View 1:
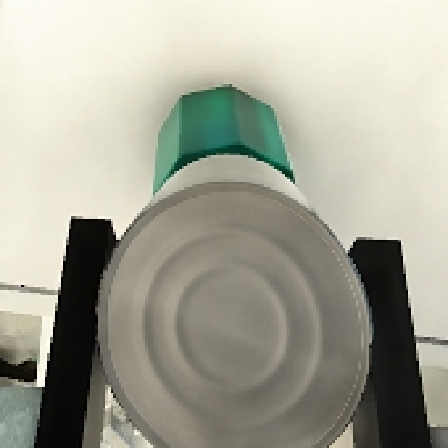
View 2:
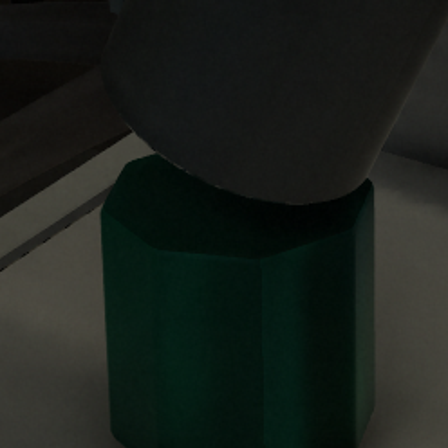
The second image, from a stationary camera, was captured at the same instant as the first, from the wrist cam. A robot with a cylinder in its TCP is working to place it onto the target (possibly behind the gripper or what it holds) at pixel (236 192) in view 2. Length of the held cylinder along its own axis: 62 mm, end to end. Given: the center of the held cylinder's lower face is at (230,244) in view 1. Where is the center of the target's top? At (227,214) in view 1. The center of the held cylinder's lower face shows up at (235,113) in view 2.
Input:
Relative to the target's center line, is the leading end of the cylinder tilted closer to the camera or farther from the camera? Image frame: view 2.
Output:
Farther
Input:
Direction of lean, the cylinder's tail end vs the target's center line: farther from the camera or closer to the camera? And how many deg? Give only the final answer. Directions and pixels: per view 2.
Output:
Closer, 8.3 degrees
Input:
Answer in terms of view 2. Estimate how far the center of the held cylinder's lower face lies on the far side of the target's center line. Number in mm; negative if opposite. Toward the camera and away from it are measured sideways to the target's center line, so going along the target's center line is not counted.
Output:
0.1
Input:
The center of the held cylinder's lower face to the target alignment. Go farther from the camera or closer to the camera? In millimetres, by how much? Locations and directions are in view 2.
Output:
Closer, 0.1 mm
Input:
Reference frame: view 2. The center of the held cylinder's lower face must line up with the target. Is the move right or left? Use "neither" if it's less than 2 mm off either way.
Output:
neither
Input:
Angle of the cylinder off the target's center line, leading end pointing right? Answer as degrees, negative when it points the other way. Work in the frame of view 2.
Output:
-22.5
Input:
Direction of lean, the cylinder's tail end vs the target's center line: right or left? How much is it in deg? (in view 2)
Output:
Right, 22.5 degrees
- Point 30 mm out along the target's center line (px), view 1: (235,291)
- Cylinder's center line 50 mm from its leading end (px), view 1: (230,304)
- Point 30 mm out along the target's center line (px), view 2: (232,8)
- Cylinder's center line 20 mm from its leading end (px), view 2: (286,6)
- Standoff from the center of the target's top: 13.0 mm
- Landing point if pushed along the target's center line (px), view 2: (237,192)
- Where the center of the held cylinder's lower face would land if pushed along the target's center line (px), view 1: (226,214)
